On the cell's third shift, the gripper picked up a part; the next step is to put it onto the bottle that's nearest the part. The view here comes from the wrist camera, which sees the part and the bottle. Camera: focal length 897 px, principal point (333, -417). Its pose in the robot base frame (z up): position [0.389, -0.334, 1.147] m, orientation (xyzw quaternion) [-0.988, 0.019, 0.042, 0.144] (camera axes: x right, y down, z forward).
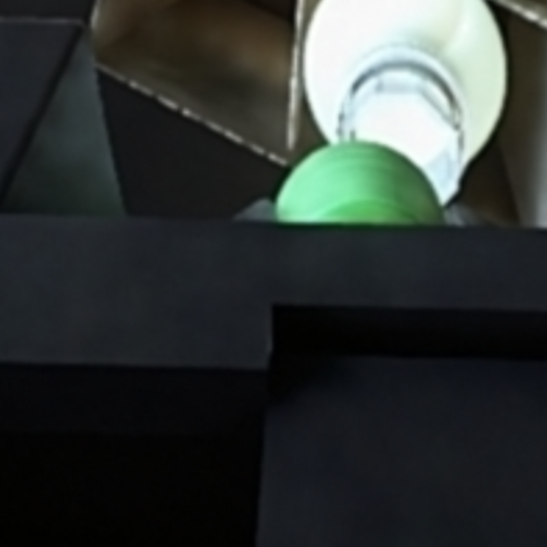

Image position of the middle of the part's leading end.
(359, 234)
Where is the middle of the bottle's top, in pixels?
(398, 158)
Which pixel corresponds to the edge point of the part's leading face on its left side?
(272, 222)
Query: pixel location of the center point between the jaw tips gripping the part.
(352, 230)
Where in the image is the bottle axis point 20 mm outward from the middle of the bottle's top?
(395, 204)
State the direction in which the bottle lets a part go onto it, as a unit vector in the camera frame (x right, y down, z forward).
[0.09, 0.28, 0.95]
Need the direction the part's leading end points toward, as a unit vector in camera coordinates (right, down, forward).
[-0.01, 0.16, 0.99]
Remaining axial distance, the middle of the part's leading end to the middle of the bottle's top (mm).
17 mm
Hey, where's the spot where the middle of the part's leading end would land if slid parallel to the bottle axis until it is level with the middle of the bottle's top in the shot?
(365, 191)
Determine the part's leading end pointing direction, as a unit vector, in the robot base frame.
[-0.10, 0.13, -0.99]
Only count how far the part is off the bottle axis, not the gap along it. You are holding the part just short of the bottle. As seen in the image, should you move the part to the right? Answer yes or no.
Yes
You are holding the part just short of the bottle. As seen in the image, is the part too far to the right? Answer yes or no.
No
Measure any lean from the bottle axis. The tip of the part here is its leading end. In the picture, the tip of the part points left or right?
left
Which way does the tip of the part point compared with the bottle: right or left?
Left
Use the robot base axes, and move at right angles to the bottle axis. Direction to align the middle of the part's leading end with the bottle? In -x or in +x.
+x
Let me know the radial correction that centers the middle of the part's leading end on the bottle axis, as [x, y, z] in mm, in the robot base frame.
[5.7, 4.7, 0.0]
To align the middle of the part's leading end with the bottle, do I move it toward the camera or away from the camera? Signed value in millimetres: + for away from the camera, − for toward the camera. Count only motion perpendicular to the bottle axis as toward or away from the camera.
-6
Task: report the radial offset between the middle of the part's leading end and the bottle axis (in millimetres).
7
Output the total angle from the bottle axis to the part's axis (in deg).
9
